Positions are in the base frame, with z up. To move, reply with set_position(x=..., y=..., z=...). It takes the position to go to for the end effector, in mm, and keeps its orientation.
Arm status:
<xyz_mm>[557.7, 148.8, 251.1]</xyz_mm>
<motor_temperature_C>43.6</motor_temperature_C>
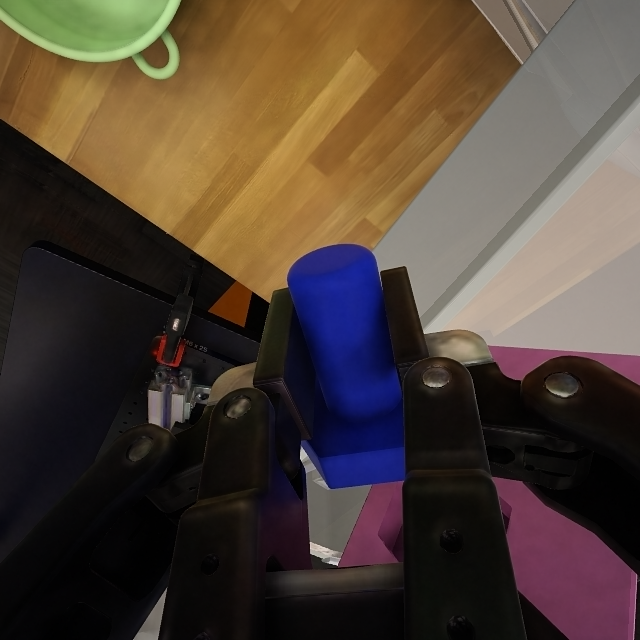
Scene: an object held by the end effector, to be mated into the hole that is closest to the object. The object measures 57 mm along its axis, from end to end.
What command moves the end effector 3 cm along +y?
set_position(x=557.7, y=178.8, z=251.1)
